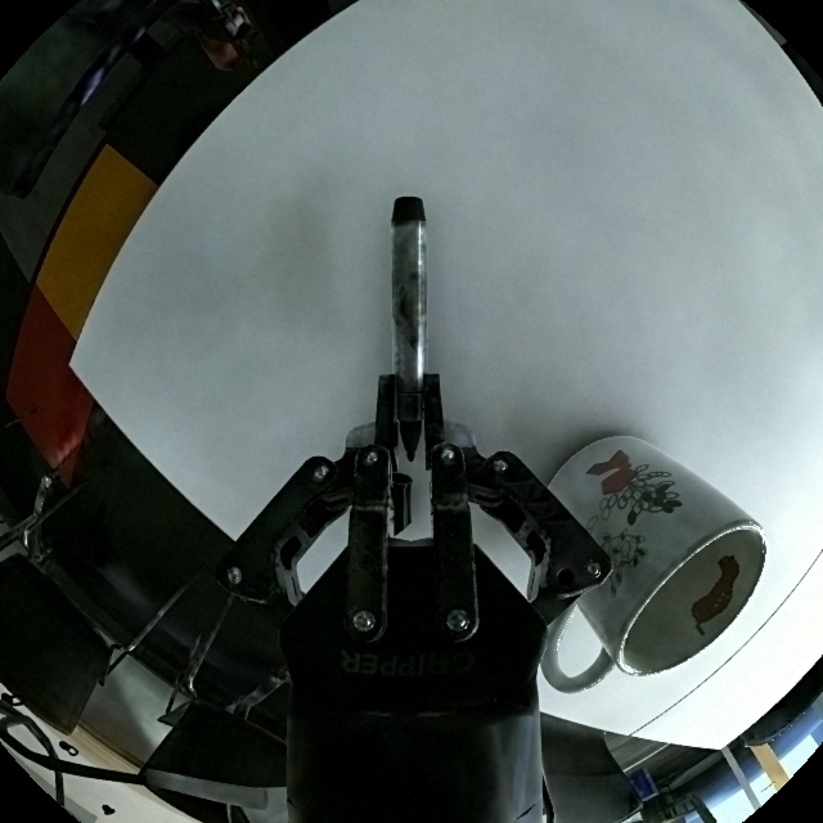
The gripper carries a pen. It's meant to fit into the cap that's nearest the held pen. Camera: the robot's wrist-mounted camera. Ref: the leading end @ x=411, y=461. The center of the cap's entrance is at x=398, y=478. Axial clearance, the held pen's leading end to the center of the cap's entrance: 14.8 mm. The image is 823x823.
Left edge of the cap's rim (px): x=385, y=475
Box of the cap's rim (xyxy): [385, 472, 411, 483]
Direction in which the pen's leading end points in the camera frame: [0.01, 0.95, 0.32]
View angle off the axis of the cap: 67°
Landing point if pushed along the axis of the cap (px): x=405, y=489
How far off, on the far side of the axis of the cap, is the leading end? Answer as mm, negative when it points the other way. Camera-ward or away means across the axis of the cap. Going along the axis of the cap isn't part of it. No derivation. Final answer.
-11.8
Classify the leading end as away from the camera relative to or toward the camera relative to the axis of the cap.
Toward
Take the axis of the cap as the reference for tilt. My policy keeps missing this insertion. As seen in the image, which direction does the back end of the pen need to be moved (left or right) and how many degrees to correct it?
Right, 11 degrees
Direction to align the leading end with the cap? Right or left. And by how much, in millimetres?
Left, 4.6 mm
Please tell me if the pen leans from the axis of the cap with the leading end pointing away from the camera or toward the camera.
Away
